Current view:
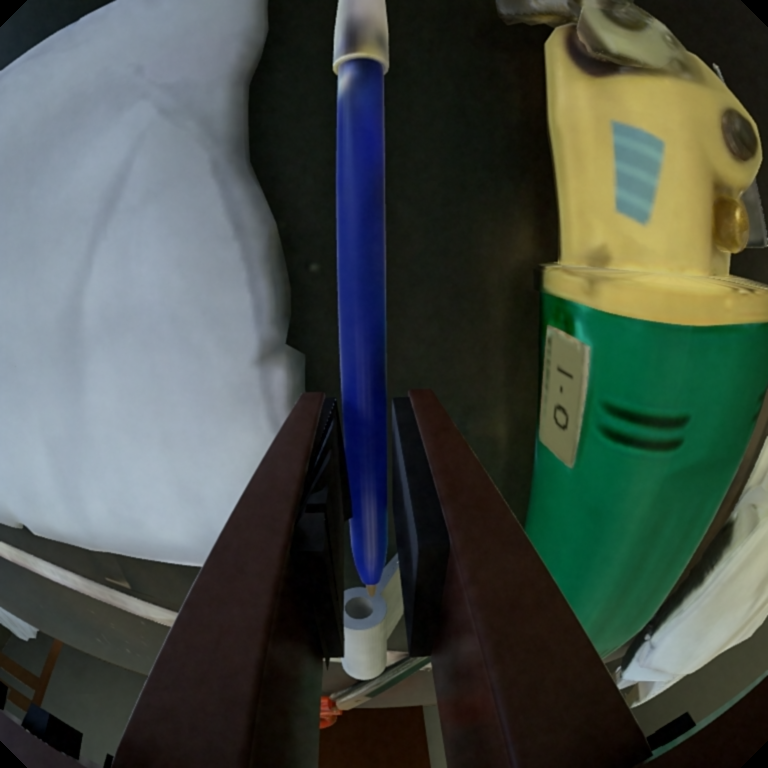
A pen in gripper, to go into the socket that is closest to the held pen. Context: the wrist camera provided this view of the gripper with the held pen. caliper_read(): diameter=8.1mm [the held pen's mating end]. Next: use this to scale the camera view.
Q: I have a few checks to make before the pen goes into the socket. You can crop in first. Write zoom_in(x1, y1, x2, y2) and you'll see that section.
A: zoom_in(290, 520, 500, 730)
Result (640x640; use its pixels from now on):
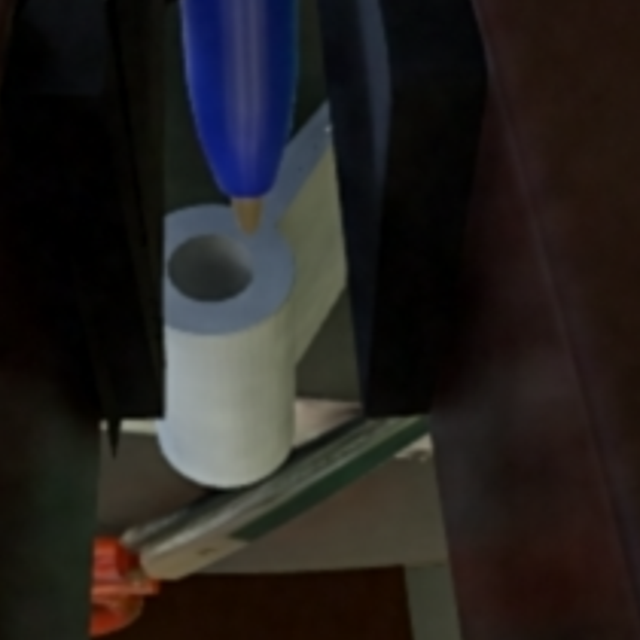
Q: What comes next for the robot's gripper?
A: Tilt the pen's tail end 3.5° towards the camera, pivoting on its leading end. Shift the pen 4 mm left and 9 mm away from the camera. Then guide it straight in.
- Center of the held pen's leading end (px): [249, 237]
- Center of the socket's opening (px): [211, 267]
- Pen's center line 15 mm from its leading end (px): [243, 119]
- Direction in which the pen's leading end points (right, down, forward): [0.01, 0.96, 0.30]
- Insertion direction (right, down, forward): [0.00, 0.94, 0.35]
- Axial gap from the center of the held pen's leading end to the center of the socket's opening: 17 mm
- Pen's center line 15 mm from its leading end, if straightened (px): [245, 127]
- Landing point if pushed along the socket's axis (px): [253, 335]
